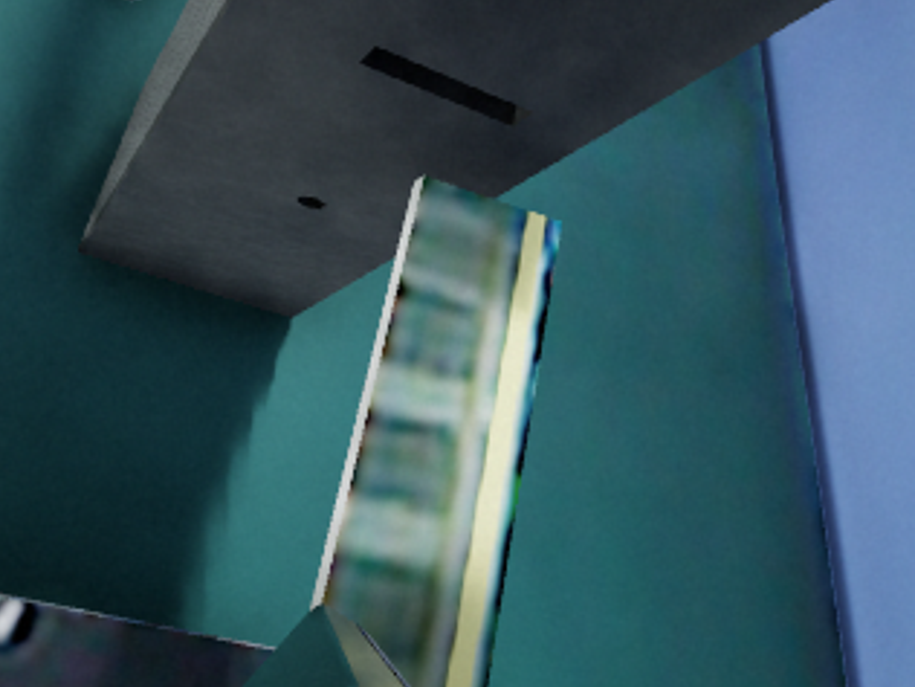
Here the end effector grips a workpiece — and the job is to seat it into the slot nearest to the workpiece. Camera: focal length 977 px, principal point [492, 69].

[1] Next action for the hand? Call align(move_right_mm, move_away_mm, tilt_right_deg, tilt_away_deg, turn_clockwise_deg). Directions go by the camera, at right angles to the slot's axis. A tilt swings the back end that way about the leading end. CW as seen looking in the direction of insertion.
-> align(-6.8, -8.3, 1, -3, 2)
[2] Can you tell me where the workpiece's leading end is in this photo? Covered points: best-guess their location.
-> [489, 201]
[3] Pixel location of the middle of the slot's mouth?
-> [447, 88]
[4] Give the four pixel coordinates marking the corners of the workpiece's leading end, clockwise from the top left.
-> [414, 179], [424, 173], [562, 222], [549, 227]
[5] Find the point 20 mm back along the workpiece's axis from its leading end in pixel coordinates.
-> [453, 386]
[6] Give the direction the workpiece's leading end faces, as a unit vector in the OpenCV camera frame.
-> [0.18, -0.87, 0.47]
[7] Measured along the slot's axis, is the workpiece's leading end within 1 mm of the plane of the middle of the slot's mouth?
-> No
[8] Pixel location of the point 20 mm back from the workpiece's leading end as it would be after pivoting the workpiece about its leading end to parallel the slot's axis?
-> [456, 385]
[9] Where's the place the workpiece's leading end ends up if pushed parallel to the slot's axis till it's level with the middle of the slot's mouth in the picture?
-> [501, 135]
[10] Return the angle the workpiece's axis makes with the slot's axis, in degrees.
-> 3
